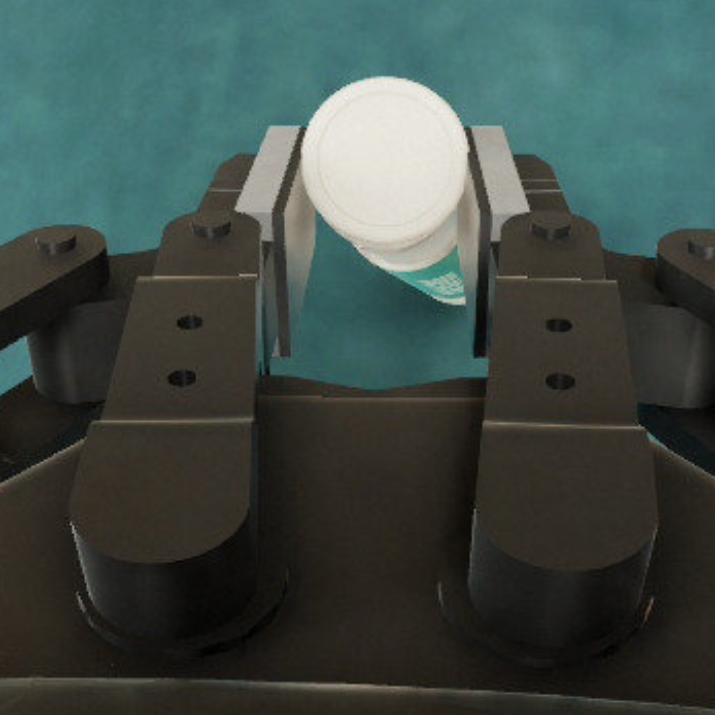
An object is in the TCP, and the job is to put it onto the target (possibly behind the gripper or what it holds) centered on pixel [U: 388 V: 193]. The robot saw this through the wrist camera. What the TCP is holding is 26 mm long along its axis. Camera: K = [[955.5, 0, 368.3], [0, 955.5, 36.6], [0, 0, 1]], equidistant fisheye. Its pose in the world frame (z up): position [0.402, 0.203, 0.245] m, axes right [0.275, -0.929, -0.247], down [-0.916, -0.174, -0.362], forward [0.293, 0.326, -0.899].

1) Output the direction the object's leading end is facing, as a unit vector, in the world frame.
[0.05, 0.26, -0.97]
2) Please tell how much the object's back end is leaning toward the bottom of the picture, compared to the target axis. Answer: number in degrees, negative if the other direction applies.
7
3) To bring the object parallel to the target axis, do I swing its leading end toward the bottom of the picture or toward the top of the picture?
down
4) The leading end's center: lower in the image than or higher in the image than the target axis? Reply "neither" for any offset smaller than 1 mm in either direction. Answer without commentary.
higher
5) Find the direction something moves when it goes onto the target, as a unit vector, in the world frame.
[0.00, 0.00, -1.00]
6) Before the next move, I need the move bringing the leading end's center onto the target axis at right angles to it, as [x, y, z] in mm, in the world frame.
[-1.8, -0.3, 0.0]
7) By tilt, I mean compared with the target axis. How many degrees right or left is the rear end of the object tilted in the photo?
13° right.
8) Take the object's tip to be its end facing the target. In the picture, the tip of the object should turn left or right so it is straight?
right
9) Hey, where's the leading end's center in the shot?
x=384, y=178
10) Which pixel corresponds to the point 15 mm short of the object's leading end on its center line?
x=385, y=167
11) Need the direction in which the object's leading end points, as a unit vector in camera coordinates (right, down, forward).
[0.02, 0.26, 0.97]
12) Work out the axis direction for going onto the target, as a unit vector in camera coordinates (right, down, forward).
[0.25, 0.36, 0.90]
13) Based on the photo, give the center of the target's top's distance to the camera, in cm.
17.0 cm
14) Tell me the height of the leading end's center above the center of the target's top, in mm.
4 mm
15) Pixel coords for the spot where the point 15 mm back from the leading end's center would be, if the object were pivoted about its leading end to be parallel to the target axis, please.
x=363, y=157
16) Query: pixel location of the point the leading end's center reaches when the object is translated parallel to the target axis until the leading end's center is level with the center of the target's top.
x=389, y=183
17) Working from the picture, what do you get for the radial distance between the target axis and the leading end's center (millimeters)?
2 mm
